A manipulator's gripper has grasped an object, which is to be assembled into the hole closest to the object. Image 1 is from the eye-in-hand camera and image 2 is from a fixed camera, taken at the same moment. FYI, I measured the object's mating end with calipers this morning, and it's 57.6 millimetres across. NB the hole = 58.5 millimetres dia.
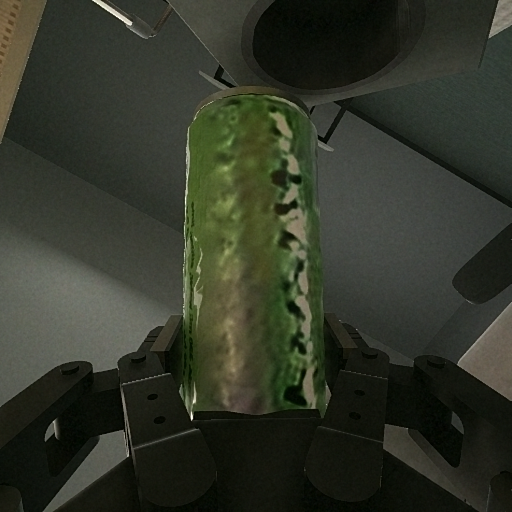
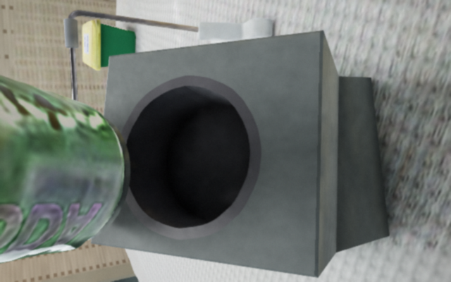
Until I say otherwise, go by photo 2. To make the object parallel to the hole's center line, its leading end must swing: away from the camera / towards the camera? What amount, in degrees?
1° towards
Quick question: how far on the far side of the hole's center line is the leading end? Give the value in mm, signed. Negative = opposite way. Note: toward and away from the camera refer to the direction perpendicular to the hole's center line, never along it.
36.3
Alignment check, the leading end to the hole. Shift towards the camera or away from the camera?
towards
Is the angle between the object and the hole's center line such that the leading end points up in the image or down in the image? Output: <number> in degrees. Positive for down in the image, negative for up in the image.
1
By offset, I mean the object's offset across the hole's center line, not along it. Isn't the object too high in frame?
No
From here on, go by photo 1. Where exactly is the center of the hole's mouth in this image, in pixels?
(328, 44)
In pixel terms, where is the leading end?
(252, 121)
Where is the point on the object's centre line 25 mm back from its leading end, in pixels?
(252, 175)
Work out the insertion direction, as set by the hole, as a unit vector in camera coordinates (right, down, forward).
[0.01, -0.99, 0.12]
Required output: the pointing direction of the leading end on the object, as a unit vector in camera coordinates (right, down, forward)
[-0.01, -0.99, 0.14]
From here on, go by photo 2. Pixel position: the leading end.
(77, 175)
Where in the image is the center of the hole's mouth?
(182, 155)
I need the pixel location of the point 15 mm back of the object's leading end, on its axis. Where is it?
(45, 173)
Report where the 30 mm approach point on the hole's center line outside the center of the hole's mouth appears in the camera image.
(136, 146)
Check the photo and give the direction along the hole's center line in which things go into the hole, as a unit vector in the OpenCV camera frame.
[0.39, 0.14, 0.91]
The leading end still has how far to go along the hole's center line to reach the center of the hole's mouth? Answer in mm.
18.1 mm
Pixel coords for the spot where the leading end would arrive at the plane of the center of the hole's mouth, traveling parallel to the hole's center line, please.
(108, 177)
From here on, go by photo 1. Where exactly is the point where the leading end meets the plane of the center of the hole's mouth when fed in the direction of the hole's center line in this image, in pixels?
(252, 84)
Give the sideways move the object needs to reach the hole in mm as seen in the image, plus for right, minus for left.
+31.4 mm
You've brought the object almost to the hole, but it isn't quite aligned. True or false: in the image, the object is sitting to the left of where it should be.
True
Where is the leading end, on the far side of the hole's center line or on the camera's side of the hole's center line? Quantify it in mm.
22.3 mm to the far side
